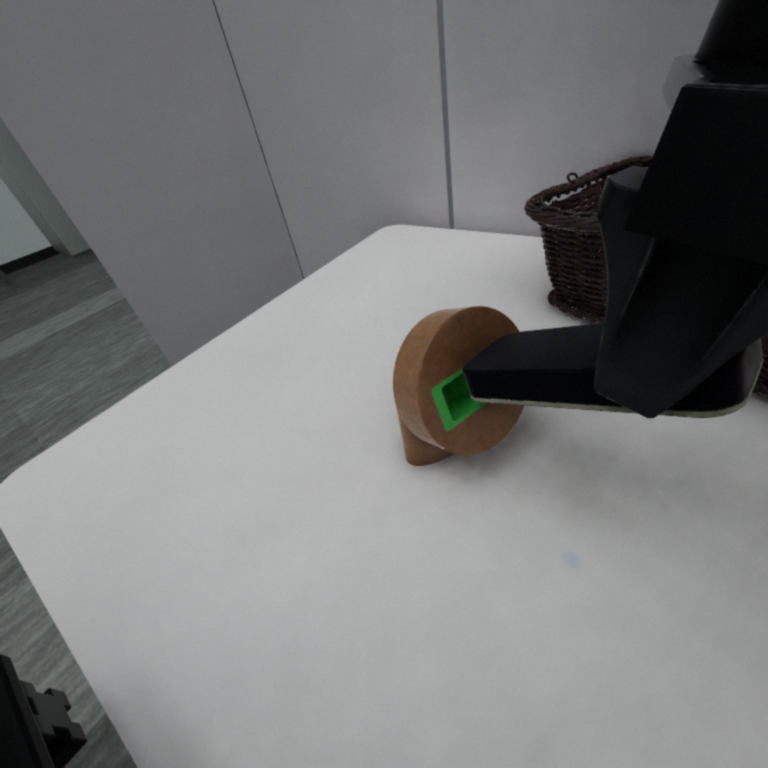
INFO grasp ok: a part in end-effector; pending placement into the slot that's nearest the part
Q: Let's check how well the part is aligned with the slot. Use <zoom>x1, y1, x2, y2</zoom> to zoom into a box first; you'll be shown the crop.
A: <zoom>308, 150, 768, 610</zoom>
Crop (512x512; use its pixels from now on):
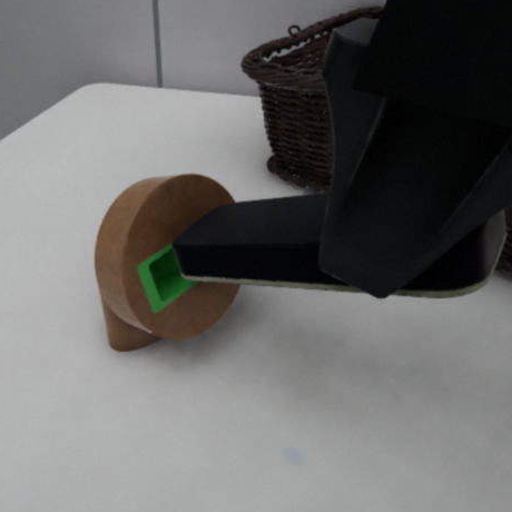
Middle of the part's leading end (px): (196, 239)
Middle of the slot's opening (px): (191, 258)
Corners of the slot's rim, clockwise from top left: (147, 265), (218, 216), (229, 253), (161, 303)
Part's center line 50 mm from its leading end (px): (294, 237)
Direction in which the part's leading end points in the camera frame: [-0.60, -0.02, 0.80]
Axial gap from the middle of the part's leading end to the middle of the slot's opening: 1.07 cm
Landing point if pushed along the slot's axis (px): (181, 238)
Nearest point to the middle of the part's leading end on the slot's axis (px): (205, 261)
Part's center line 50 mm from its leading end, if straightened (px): (284, 248)
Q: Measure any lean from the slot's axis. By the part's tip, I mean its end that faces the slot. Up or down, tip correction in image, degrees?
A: Up 6°
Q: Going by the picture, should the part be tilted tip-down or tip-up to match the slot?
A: tip-up
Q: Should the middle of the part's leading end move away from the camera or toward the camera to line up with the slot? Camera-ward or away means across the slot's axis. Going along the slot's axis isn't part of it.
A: Away
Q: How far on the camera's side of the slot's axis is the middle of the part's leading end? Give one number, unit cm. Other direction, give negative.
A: 0.88
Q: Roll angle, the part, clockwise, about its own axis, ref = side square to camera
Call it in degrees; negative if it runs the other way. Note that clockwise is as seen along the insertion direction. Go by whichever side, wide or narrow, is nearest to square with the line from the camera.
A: -26
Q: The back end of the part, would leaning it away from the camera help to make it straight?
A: No
